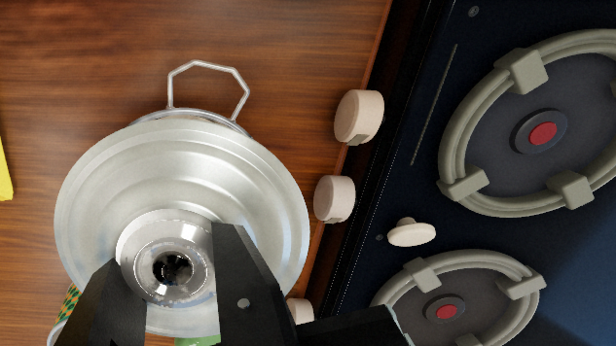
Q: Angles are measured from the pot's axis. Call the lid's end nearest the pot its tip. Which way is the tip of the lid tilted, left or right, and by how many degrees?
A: Right, 3.7 degrees
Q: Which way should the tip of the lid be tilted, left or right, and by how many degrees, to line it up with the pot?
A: Left, 3.7 degrees
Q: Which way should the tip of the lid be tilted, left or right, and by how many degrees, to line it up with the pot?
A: Left, 3.7 degrees
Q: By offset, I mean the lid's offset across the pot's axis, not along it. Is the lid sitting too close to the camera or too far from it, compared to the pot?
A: Too close
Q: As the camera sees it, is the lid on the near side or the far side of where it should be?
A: the near side
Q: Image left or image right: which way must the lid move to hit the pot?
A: Image right
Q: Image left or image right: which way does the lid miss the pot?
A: Image left
